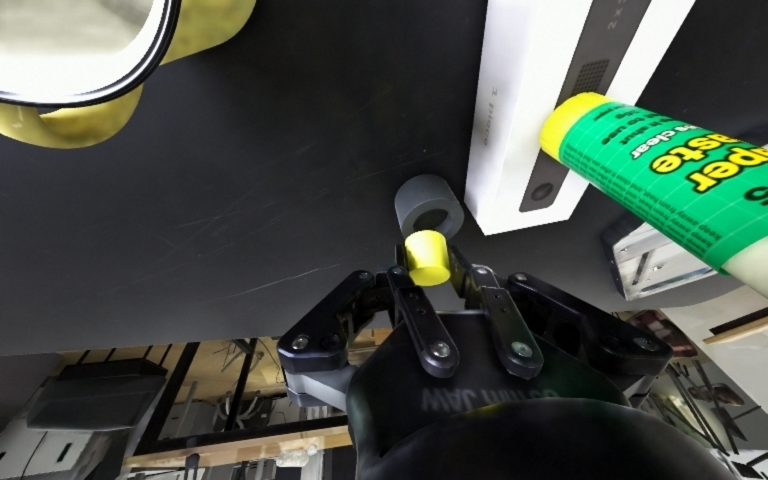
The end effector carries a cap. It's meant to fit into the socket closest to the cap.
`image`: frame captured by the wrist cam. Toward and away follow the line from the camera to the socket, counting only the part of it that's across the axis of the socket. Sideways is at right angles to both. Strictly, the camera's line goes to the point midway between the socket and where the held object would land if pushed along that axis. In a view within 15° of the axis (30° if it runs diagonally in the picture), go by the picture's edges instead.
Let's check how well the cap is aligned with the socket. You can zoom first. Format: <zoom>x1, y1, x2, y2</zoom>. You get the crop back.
<zoom>360, 200, 470, 310</zoom>
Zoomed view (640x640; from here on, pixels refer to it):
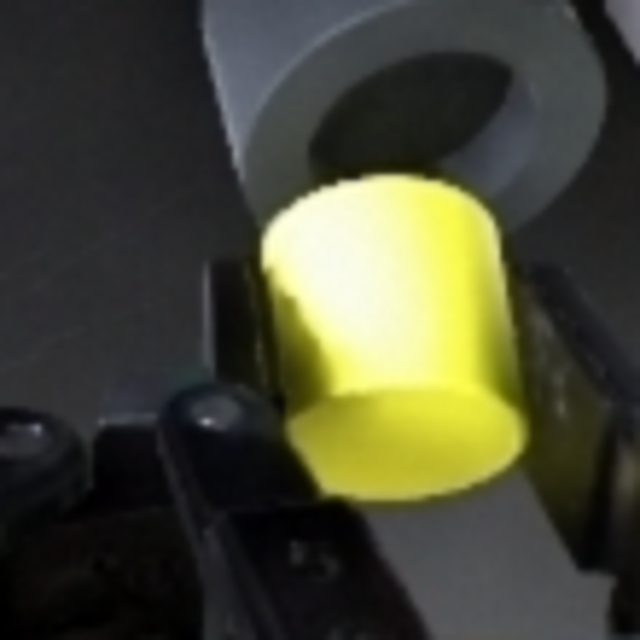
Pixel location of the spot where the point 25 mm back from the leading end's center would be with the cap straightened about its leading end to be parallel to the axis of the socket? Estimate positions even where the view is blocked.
[430, 400]
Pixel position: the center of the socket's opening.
[423, 146]
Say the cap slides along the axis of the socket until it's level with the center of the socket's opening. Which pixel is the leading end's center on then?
[358, 193]
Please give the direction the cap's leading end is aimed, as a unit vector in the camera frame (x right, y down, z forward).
[0.02, -0.80, 0.60]
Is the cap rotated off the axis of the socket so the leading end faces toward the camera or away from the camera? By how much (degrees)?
toward, 4°
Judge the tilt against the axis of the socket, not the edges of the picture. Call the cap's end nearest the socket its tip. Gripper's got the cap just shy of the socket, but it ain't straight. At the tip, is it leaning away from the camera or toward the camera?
Toward
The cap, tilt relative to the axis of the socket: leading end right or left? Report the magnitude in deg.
right, 10°
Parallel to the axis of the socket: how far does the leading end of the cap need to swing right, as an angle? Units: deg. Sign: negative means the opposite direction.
-10
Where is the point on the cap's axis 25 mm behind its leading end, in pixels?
[396, 417]
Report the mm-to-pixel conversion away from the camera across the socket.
5.3
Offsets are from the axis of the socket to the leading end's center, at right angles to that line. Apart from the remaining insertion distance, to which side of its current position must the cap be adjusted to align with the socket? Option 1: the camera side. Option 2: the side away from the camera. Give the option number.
1
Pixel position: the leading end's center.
[377, 248]
